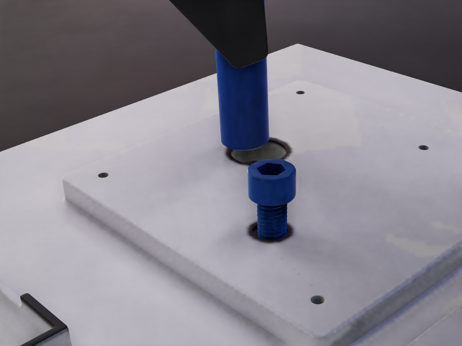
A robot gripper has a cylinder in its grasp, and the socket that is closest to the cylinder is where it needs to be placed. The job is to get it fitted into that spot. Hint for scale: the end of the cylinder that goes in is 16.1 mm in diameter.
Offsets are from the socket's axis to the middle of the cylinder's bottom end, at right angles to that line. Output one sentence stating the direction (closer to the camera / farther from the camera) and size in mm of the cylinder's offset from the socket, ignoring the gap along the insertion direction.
The cylinder is 1.1 mm farther from the camera.
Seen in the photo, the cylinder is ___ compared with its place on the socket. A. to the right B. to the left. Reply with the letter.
B
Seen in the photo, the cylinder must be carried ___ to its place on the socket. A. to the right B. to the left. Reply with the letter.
A
